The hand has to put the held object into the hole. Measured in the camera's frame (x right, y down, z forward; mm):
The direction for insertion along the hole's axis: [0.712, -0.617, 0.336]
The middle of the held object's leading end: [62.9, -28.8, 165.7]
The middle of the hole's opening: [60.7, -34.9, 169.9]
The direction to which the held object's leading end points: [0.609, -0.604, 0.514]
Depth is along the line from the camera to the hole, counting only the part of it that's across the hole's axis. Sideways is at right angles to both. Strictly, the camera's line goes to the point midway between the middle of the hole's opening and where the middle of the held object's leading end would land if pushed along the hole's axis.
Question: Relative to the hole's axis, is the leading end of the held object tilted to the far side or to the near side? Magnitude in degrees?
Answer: far side, 11 degrees

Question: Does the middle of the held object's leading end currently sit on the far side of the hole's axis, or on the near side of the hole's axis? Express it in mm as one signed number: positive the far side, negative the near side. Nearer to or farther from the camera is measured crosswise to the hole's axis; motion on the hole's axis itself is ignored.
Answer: -2.4

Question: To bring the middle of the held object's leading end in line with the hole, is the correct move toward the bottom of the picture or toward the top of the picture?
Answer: up
